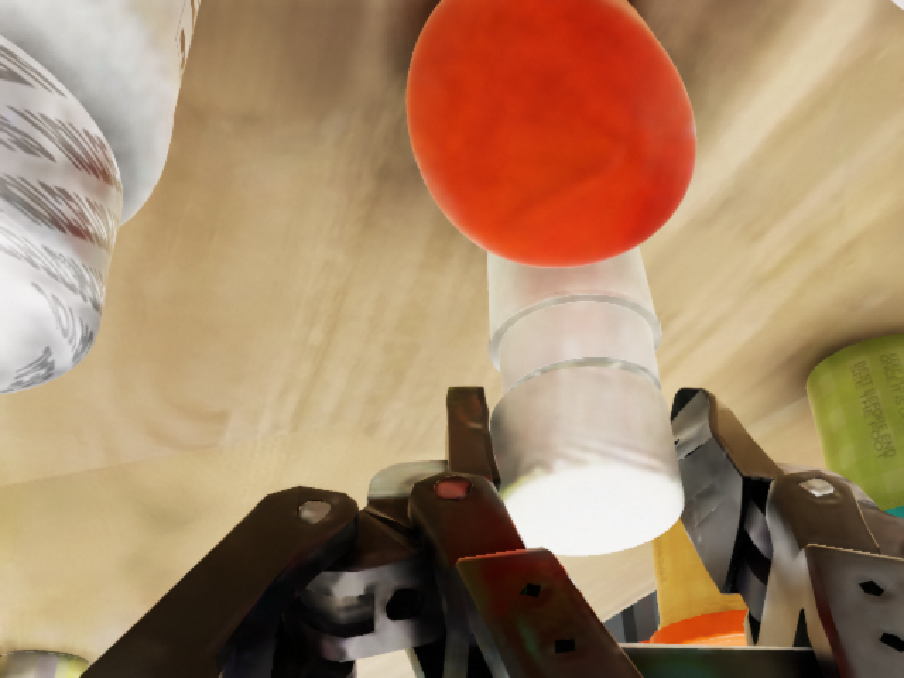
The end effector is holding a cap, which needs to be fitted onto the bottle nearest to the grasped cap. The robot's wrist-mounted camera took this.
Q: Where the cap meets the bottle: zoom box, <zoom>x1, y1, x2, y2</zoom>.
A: <zoom>370, 220, 720, 570</zoom>
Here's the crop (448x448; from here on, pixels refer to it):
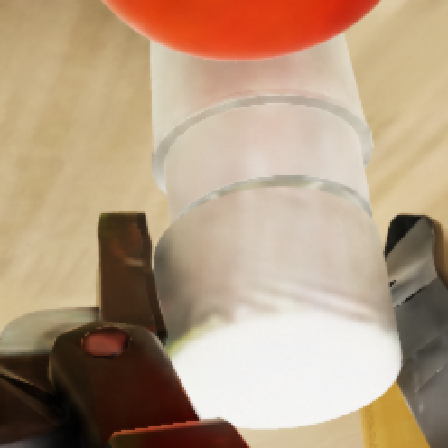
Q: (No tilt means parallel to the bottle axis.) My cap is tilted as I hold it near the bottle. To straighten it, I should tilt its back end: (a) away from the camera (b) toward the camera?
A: a
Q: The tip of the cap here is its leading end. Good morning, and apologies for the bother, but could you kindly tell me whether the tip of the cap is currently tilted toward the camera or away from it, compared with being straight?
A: Away
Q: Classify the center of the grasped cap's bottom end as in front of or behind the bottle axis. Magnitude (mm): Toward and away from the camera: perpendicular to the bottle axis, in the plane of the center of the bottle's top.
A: Behind, 0.4 mm
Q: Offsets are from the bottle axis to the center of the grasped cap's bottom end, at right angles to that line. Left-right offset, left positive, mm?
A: 1.1 mm
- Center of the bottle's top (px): (270, 231)
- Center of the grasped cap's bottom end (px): (266, 255)
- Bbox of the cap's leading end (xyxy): [153, 186, 380, 315]
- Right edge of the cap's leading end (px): (382, 242)
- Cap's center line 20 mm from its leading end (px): (282, 380)
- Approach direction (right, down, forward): [-0.02, -0.83, 0.56]
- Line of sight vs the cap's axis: 57 deg
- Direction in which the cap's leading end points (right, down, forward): [-0.02, -0.77, 0.63]
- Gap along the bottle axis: 3.7 mm
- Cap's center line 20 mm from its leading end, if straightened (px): (281, 386)
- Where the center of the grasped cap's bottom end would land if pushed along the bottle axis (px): (263, 233)
